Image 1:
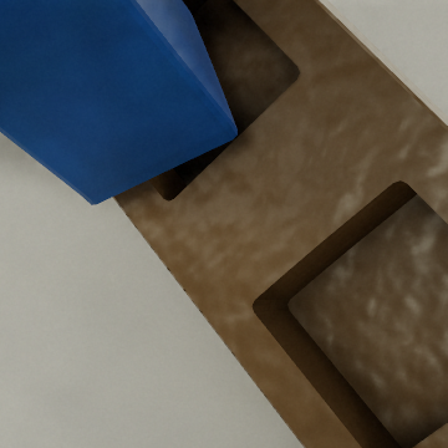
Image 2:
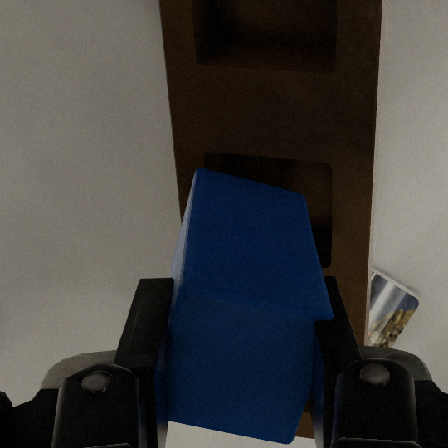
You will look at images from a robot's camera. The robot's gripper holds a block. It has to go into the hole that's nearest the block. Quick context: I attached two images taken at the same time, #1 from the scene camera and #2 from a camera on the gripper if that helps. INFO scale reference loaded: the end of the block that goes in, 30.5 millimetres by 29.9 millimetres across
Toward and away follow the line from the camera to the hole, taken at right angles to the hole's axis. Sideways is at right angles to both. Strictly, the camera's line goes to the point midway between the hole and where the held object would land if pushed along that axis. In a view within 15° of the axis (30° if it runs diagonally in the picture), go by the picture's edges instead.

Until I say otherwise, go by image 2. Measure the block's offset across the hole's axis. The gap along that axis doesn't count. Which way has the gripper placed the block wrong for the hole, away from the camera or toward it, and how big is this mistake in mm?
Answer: Away from the camera, 4 mm.
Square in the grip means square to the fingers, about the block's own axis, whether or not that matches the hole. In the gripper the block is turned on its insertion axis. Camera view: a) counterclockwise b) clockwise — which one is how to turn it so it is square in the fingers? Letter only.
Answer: a
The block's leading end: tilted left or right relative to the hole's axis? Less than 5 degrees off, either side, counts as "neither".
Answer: left
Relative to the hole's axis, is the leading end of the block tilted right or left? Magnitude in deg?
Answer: left, 8.7 degrees
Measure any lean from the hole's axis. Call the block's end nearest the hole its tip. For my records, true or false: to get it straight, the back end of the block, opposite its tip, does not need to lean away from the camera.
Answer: False
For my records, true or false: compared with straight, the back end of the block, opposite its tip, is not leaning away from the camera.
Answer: True
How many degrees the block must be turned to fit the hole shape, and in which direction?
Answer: 15.9° counterclockwise
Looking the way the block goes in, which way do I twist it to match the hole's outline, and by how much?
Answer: Counterclockwise, 15.9°
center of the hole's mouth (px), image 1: (177, 77)
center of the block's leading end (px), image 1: (141, 107)
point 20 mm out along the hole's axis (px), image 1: (125, 54)
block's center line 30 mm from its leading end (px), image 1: (61, 22)
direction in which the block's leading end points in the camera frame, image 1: [0.50, 0.34, 0.79]
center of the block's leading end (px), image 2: (237, 231)
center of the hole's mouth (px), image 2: (268, 211)
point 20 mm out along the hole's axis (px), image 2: (254, 257)
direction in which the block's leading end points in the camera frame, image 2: [-0.04, -0.33, 0.94]
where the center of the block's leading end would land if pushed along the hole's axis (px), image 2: (243, 216)
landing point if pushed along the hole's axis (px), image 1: (159, 113)
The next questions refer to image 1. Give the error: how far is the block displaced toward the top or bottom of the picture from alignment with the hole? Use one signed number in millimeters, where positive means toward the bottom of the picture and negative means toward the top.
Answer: +7 mm
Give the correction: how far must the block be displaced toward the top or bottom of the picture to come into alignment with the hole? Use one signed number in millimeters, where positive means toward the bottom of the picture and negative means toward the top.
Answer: -7 mm
